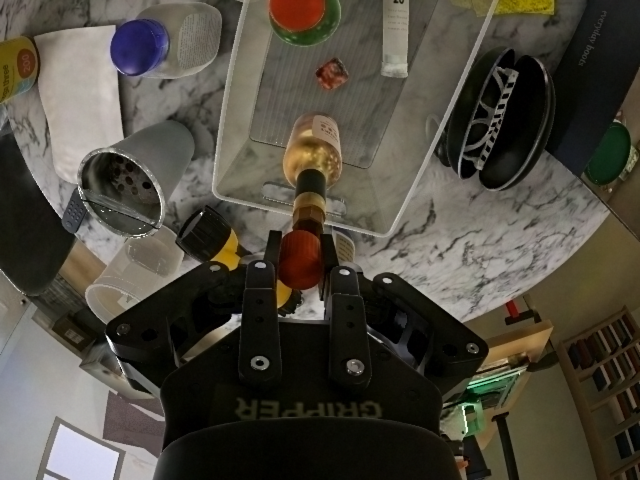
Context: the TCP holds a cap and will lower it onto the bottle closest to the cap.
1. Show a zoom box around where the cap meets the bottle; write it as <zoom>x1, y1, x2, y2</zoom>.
<zoom>250, 190, 360, 300</zoom>
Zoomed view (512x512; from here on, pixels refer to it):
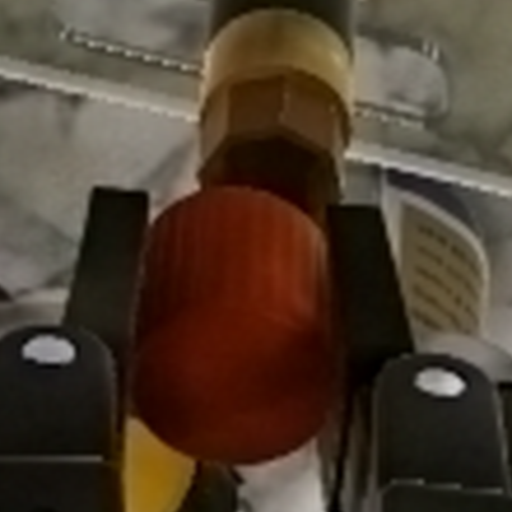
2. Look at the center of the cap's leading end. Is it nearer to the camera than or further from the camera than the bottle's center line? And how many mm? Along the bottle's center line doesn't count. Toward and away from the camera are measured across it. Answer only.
0.4 mm further
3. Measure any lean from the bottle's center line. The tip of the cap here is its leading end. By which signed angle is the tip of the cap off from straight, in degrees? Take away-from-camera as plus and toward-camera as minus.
+8°
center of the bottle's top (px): (270, 185)
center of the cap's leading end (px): (235, 270)
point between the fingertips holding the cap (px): (231, 269)
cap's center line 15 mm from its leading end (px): (232, 345)
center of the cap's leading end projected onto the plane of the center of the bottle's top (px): (242, 186)
